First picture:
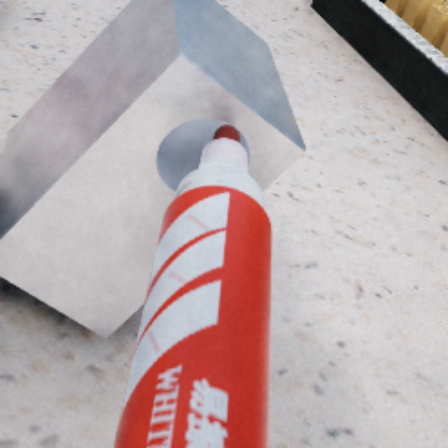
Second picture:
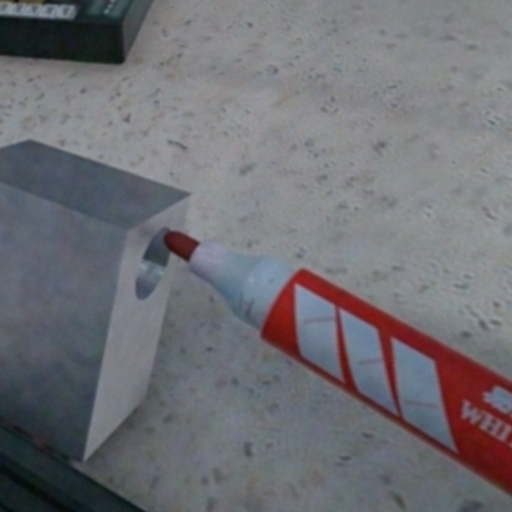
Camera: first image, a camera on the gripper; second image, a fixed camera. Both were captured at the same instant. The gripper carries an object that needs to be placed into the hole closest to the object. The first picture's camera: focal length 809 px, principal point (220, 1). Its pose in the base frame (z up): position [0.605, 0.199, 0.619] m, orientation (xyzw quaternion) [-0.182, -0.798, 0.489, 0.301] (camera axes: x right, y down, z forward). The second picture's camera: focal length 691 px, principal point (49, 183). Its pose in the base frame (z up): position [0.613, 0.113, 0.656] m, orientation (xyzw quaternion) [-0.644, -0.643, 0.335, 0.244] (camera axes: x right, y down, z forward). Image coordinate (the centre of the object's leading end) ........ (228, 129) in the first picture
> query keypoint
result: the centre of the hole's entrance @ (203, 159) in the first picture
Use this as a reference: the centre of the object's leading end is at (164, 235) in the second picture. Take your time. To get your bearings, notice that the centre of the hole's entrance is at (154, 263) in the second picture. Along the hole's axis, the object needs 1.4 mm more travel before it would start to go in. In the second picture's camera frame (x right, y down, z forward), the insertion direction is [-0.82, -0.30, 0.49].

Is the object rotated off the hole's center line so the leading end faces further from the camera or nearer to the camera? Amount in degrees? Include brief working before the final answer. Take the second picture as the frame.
If it were straight, the object would be seen about 71° from end-on
It's seen about 67° from end-on
Its rear end leans 71 - 67 = 4° nearer to the camera, so its leading end points further from the camera
Final answer: Further, 4°
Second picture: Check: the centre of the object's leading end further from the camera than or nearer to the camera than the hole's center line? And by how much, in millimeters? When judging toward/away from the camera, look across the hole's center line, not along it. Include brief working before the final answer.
The second picture: leading end at (164, 235), hole at (154, 263)
The first picture: leading end at (228, 129), hole at (203, 159)
Let g be the gap along the axis, d the offset away from the second picture's camera, and s the offset downward in the second picture
s ≈ -6.2 mm
In the second picture it looks -0.2 mm out along the axis: 0.95 g + 0.32 d + 0.01 s = -0.2
In the first picture it looks -4.2 mm out along the axis: 0.56 g + 0.8 d + 0.21 s = -4.2
Solving: g = 1.4 mm, d = -4.6 mm
Final answer: Nearer, 4.6 mm
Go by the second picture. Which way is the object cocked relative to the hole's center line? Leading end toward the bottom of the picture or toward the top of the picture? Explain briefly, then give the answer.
Leading end at (164, 235)
50 mm back along its center line: (415, 382)
If it were straight, that would be at (437, 337)
The difference has a component of 49.1 px toward the bottom of the picture
At about 6.15 px/mm, that's 49.1 / 6.15 = 8.0 mm
Its rear end leans asin(8.0 / 50) = 9° that way, so its leading end points toward the top of the picture
Final answer: Up
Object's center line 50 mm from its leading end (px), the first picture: (200, 368)
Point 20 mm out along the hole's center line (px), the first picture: (215, 235)
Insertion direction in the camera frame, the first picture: [-0.11, -0.39, 0.92]
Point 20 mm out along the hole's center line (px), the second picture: (247, 301)
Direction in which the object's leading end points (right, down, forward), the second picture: [-0.72, -0.43, 0.55]
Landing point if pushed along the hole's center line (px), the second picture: (158, 232)
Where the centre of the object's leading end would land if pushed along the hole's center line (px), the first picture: (227, 124)
